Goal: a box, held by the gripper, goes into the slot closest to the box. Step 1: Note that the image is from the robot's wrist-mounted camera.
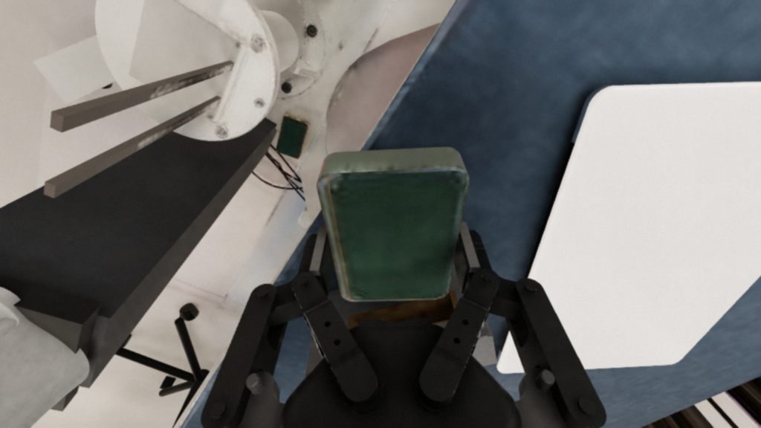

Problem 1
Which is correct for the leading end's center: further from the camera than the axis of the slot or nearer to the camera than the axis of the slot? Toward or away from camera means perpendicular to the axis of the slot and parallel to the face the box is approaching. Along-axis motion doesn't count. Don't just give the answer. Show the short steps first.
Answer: Leading end at (394, 289), slot at (401, 316)
Gap along the axis ≈ 19.2 mm
Pushed straight in, it lands at (400, 305)
Its miss has a component of 10.2 px further from the camera
Scale that way ≈ 1.08 px/mm
Offset = 10.2 / 1.08 = 9.4 mm
Answer: Further

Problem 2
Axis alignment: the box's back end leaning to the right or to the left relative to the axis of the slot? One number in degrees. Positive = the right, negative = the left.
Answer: 12

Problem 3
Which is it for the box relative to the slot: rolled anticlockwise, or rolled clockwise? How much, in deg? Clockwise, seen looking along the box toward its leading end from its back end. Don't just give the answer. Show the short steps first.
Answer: Across its leading end, its midline runs from (349, 290) to (439, 288)
Matched to the slot, that would run from (349, 293) to (438, 285)
So it's rolled about 4° clockwise
Answer: Clockwise, 4°

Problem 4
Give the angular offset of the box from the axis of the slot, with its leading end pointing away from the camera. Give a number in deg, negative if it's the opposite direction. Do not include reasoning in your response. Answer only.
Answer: 12
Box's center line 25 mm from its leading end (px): (393, 267)
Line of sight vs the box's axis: 34°
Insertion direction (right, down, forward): [0.30, 0.80, 0.53]
